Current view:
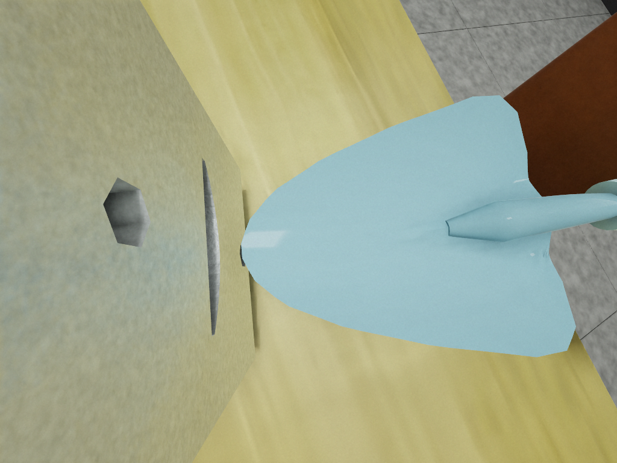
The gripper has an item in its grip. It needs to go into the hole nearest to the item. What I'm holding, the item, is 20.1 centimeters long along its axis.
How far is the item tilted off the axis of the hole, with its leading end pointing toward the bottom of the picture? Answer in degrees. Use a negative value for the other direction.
0.3

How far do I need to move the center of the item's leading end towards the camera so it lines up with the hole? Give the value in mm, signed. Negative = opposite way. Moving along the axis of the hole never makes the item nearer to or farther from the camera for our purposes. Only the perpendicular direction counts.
1.7
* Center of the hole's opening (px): x=213, y=244
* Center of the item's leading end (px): x=242, y=251
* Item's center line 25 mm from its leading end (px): x=326, y=241
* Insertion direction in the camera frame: [-0.99, 0.11, -0.04]
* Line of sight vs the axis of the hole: 72.4°
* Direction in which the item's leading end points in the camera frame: [-0.99, 0.12, -0.04]
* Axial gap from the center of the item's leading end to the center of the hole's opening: 7.5 mm
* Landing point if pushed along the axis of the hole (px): x=216, y=254
